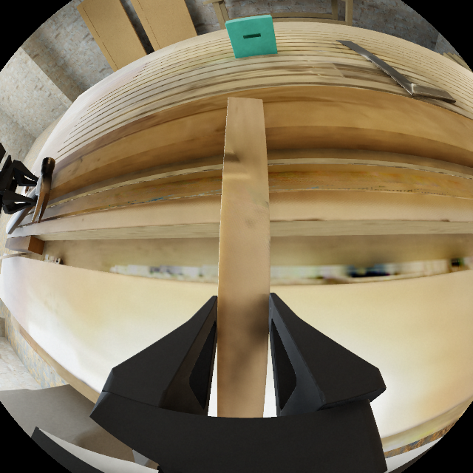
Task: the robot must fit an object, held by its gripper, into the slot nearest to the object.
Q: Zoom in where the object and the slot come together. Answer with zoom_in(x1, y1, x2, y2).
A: zoom_in(130, 0, 360, 230)
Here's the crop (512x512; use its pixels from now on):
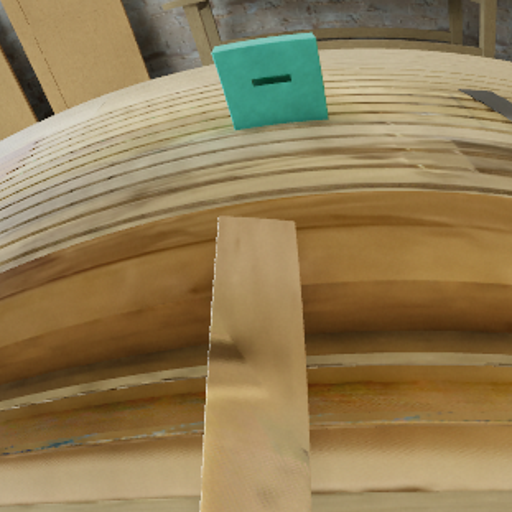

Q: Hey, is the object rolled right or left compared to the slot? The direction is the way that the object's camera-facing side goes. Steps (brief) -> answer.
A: Across its leading end, its midline runs from (218, 221) to (294, 225)
Matched to the slot, that would run from (220, 228) to (293, 218)
So it's rolled about 15° right
Final answer: right

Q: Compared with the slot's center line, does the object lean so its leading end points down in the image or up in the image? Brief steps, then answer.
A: Leading end at (256, 222)
50 mm back along its center line: (257, 312)
If it were straight, that would be at (255, 302)
The difference has a component of 9.7 px down in the image
At about 2.11 px/mm, that's 9.7 / 2.11 = 4.6 mm
Its rear end leans asin(4.6 / 50) = 5° that way, so its leading end points up in the image
Final answer: up

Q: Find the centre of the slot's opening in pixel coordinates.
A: (271, 80)

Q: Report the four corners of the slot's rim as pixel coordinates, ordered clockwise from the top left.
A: (251, 79), (290, 74), (291, 81), (253, 86)

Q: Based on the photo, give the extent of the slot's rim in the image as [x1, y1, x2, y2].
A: [251, 74, 291, 86]

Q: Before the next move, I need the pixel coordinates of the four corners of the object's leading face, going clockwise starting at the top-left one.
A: (218, 216), (294, 219), (293, 230), (218, 226)

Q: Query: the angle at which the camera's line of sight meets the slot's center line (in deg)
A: 14

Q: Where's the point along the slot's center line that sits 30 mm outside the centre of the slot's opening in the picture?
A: (272, 88)

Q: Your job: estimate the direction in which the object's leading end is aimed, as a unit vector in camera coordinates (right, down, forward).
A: [0.02, -0.98, 0.22]

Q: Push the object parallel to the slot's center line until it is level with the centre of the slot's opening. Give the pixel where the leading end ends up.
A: (257, 79)
